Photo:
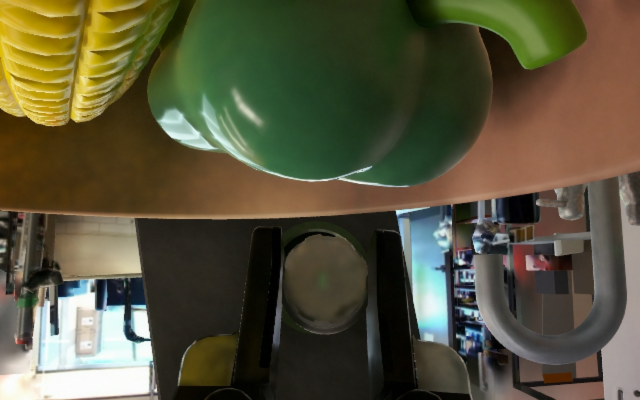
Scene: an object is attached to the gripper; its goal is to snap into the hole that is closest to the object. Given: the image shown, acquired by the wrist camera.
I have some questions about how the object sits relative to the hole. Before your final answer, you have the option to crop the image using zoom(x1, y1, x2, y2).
zoom(170, 130, 390, 350)
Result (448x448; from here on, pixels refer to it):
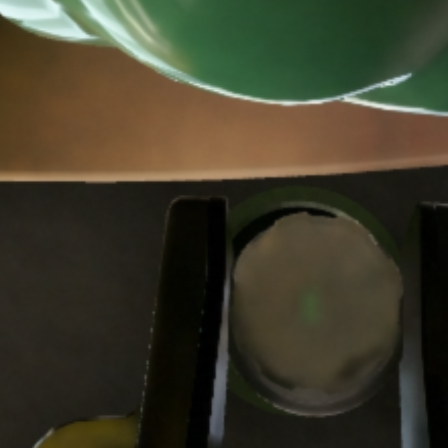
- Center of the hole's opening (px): (300, 299)
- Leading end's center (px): (315, 317)
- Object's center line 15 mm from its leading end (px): (315, 310)
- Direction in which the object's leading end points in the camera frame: [0.01, 0.22, 0.97]
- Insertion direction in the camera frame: [0.00, 0.12, 0.99]
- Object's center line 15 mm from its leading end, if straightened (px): (316, 324)
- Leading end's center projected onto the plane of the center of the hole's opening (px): (314, 313)
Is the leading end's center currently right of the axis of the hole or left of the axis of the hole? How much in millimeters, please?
2.0 mm right
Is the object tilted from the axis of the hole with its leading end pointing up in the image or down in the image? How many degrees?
6° down
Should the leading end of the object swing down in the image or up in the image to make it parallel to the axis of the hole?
Up
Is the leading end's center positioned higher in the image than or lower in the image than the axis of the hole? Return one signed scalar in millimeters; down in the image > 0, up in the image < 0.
2.0
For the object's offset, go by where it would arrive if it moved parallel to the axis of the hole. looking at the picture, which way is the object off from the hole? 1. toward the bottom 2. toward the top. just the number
1
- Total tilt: 6°
